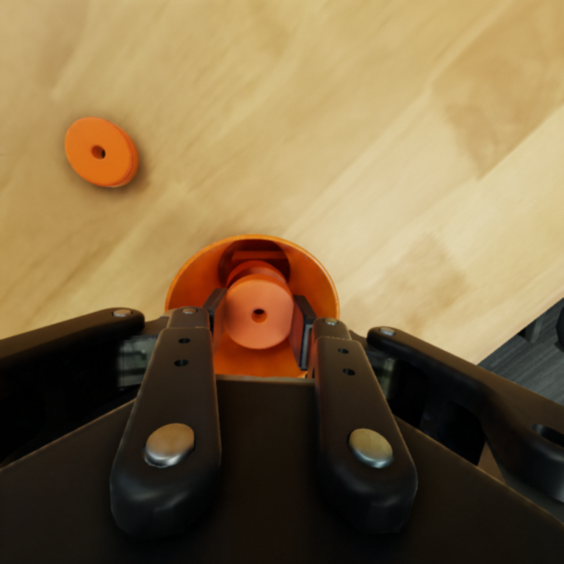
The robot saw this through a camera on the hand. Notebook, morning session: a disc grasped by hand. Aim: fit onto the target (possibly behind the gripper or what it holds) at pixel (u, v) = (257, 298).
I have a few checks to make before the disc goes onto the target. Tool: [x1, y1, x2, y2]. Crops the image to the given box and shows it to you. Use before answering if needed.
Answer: [190, 270, 310, 390]
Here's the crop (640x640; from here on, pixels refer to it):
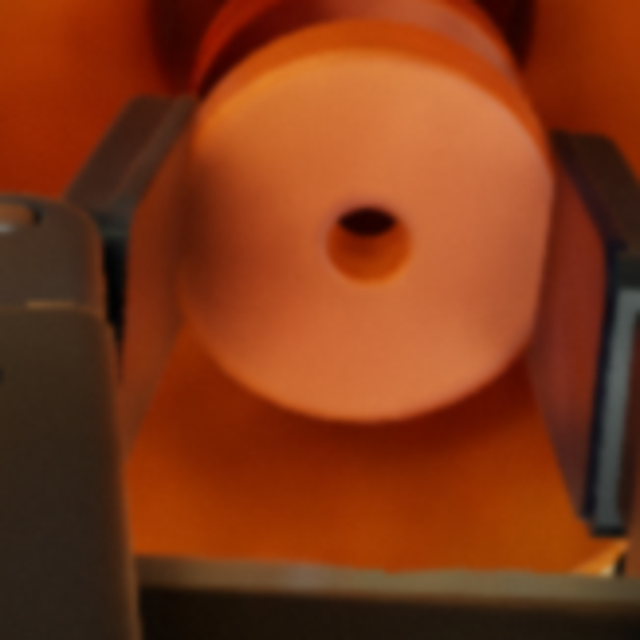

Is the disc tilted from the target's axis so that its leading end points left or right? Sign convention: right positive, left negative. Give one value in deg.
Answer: 1

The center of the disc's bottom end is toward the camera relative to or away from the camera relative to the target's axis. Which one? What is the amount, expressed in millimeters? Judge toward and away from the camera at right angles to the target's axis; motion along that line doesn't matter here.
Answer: away, 0.2 mm

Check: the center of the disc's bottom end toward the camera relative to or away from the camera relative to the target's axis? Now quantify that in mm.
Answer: away, 0.2 mm

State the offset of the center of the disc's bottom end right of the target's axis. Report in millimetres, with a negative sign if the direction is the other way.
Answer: 0.3

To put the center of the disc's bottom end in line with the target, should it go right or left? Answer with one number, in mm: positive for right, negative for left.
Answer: -0.3

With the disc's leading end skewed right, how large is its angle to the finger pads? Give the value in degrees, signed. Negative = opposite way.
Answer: 0
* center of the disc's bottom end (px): (367, 201)
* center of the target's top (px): (362, 149)
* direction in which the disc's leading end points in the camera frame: [-0.09, -0.30, 0.95]
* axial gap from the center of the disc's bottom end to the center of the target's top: 12.7 mm
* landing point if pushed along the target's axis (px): (364, 151)
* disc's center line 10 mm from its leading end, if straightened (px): (370, 247)
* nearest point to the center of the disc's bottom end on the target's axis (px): (364, 199)
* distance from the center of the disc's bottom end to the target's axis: 0.3 mm
